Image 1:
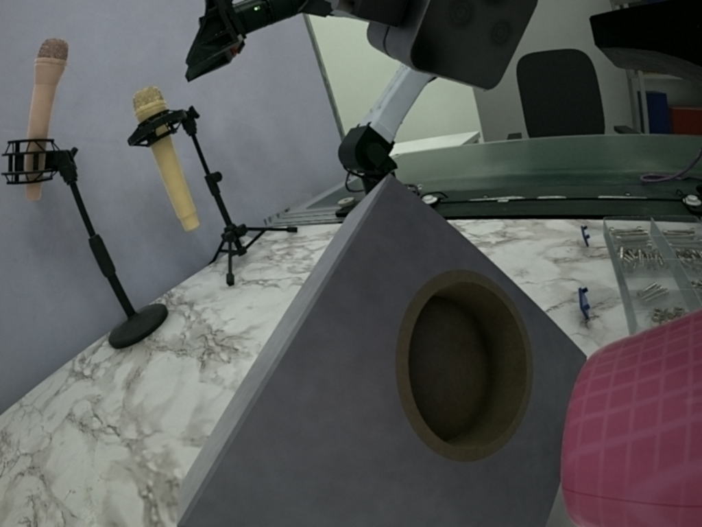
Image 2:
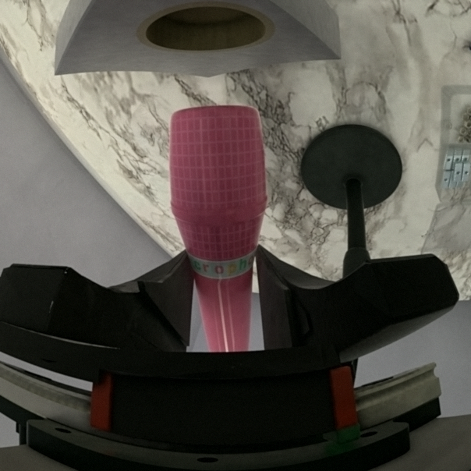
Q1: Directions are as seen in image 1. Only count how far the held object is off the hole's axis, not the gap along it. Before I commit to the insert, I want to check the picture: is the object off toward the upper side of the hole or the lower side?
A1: It's off toward the lower side in the picture.
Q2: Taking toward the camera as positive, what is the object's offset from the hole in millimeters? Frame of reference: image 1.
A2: -10.1 mm
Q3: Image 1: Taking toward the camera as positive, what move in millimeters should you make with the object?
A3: 10.1 mm
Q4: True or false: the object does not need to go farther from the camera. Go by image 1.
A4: True
